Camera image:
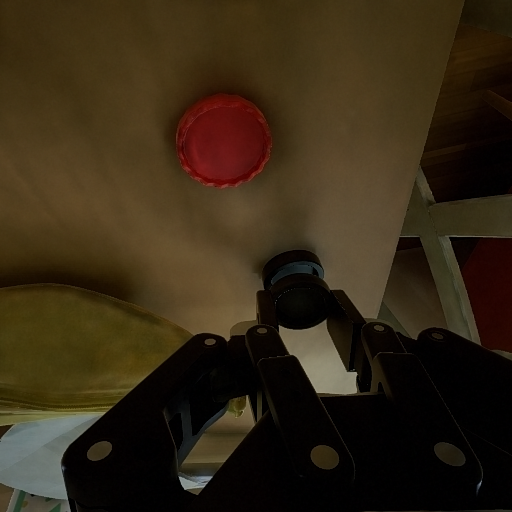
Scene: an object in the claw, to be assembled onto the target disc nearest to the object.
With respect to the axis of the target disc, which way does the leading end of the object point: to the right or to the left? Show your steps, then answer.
Leading end at (298, 297)
10 mm back along its center line: (301, 311)
If it were straight, that would be at (304, 314)
The difference has a component of 2.2 px to the left
At about 2.11 px/mm, that's 2.2 / 2.11 = 1.0 mm
Its tail end leans asin(1.0 / 10) = 6° that way, so its leading end points to the right
=> Right
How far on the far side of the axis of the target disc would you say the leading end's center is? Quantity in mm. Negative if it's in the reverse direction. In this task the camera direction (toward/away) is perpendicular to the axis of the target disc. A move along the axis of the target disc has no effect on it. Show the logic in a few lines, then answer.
Leading end at (298, 297), target disc at (294, 281)
Gap along the axis ≈ 7.7 mm
Pushed straight on, it lands at (294, 285)
Its miss has a component of 3.7 px further from the camera
Scale that way ≈ 1.14 px/mm
Offset = 3.7 / 1.14 = 3.2 mm
=> 3.2
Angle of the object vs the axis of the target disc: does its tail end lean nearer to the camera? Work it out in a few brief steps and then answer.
If it were straight, the object would be seen about 57° from end-on
It's seen about 43° from end-on
Its tail end leans 57 - 43 = 14° nearer to the camera, so its leading end points further from the camera
=> Yes
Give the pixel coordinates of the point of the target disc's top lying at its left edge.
(264, 290)
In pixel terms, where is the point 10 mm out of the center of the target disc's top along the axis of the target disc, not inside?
(299, 297)
